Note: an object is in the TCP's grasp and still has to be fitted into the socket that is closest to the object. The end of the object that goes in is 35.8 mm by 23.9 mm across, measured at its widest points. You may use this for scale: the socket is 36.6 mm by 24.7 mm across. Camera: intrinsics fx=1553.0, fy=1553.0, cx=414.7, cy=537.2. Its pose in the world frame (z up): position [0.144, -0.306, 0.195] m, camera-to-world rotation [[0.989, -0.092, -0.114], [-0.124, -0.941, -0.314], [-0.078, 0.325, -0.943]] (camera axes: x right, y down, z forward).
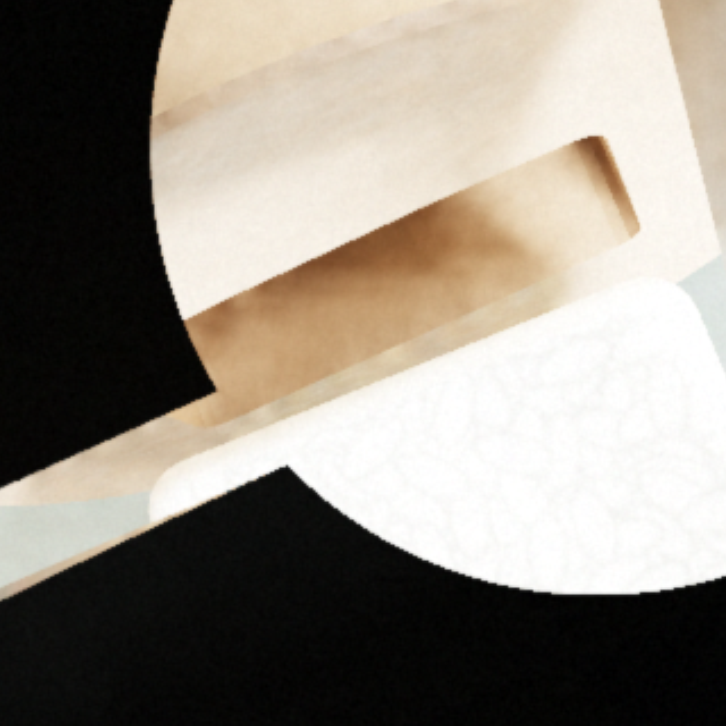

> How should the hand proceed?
Roll the object 6.2 deg anticlockwise, as seen from its tail end. Then guide it straight in.

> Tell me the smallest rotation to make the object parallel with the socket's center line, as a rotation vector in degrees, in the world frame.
[0, 0, 0]

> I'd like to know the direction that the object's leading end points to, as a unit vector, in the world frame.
[-0.28, 0.86, -0.43]

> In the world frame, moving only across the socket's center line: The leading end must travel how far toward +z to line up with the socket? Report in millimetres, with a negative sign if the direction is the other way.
-0.2

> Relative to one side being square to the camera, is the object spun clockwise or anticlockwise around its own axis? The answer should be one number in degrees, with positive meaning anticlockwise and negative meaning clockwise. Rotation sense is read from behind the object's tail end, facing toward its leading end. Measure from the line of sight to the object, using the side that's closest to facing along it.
3.3

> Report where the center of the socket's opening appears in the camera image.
(375, 299)

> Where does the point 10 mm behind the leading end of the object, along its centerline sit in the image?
(475, 540)

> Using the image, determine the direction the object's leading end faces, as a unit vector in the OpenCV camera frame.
[-0.35, -0.92, 0.16]

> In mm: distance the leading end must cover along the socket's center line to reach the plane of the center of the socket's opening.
8.0 mm

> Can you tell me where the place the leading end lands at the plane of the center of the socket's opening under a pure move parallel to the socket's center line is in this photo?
(380, 296)

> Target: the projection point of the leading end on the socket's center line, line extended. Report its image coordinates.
(417, 405)
